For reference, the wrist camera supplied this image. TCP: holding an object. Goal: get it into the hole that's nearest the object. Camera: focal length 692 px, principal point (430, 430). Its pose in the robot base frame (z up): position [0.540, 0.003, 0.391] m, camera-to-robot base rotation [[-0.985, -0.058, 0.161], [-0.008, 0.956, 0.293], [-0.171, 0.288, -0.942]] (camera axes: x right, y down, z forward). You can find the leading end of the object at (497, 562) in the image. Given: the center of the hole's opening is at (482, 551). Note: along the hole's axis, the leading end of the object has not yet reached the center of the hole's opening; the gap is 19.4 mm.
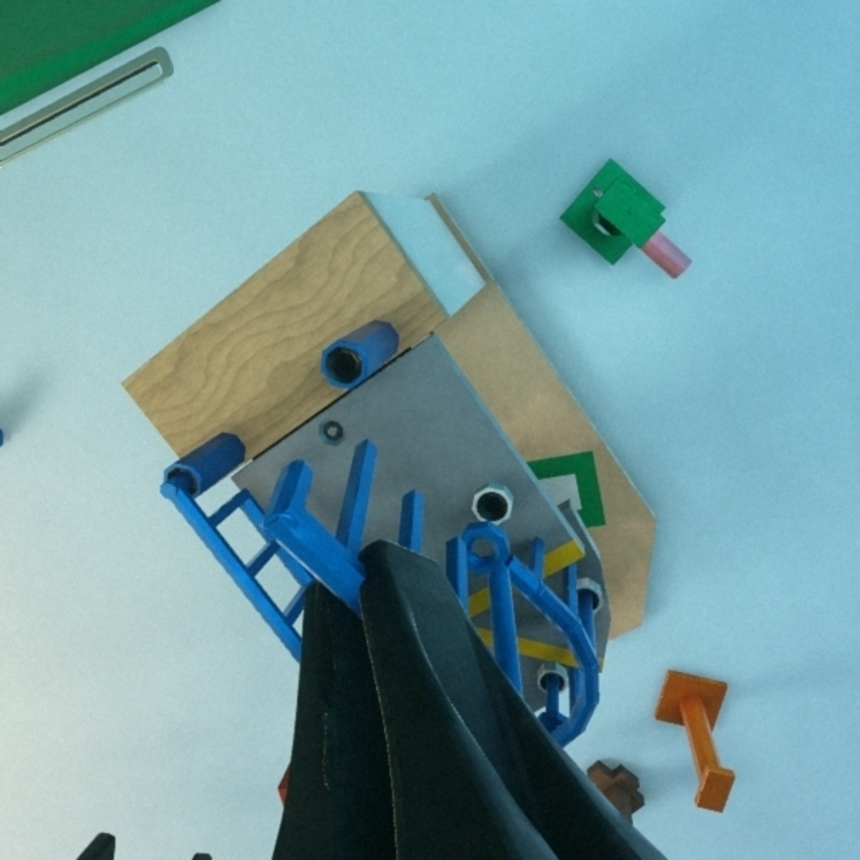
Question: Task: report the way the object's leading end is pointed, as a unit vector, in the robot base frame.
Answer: [0.14, -0.22, -0.96]
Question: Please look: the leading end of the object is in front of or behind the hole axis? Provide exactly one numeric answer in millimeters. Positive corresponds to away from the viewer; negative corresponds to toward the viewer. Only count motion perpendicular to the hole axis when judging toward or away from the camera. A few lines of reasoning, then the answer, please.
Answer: Leading end at (497, 562), hole at (482, 551)
Gap along the axis ≈ 19.4 mm
Pushed straight in, it lands at (502, 533)
Its miss has a component of 21.4 px toward the viewer
Scale that way ≈ 2.9 px/mm
Offset = 21.4 / 2.9 = 7.4 mm
So: -7.4
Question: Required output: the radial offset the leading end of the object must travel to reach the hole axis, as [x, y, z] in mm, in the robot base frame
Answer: [6.2, 6.6, 0.0]
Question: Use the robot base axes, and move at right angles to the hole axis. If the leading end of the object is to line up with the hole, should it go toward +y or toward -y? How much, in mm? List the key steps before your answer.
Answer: Move to the right ≈ -5.2 mm, along [-0.99, 0.14, 0.00]
Move away from the viewer ≈ 7.4 mm, along [0.14, 0.99, 0.00]
y: -5.2 × 0.14 + 7.4 × 0.99 = 6.6 mm
So: 6.6 mm +y
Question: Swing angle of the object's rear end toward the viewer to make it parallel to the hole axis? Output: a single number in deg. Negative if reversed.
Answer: 12
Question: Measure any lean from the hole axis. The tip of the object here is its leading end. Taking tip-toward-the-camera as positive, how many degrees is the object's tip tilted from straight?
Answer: 12 degrees
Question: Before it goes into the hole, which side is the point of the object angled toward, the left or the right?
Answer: It's angled toward the left.
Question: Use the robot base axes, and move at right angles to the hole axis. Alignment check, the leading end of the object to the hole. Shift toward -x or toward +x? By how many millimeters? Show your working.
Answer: Move to the right ≈ -5.2 mm, along [-0.99, 0.14, 0.00]
Move away from the viewer ≈ 7.4 mm, along [0.14, 0.99, 0.00]
x: -5.2 × -0.99 + 7.4 × 0.14 = 6.2 mm
So: 6.2 mm +x
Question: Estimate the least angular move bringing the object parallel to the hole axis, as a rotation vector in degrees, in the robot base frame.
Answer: [13, 8, 0]
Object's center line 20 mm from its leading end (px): (502, 614)
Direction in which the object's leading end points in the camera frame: [0.02, -0.50, 0.87]
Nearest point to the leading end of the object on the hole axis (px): (475, 581)
